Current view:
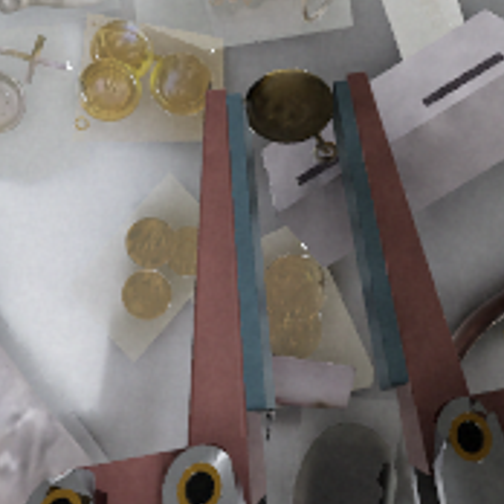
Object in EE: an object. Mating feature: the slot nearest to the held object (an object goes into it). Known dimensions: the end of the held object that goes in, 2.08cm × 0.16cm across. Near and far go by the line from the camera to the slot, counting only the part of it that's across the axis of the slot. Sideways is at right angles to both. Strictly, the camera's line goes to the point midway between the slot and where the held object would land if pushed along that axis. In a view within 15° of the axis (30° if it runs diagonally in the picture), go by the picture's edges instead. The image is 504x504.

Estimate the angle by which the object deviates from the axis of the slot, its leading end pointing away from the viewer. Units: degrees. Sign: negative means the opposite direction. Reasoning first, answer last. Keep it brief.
Leading end at (332, 160)
30 mm back along its center line: (268, 80)
If it were straight, that would be at (268, 73)
The difference has a component of 5.1 px toward the viewer
At about 1.93 px/mm, that's 5.1 / 1.93 = 2.6 mm
Its tail end leans asin(2.6 / 30) = 5° that way, so its leading end points away from the viewer
Answer: 5

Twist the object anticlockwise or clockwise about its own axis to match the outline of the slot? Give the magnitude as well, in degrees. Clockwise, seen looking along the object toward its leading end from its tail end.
9° anticlockwise

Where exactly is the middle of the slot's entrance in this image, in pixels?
(334, 159)

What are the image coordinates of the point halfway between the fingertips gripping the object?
(291, 115)

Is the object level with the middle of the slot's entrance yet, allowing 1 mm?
Yes

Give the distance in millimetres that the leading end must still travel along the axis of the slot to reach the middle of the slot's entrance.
0.2 mm

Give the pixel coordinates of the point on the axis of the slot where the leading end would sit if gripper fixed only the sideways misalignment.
(334, 158)

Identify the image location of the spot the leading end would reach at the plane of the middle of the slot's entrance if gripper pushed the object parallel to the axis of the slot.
(332, 160)
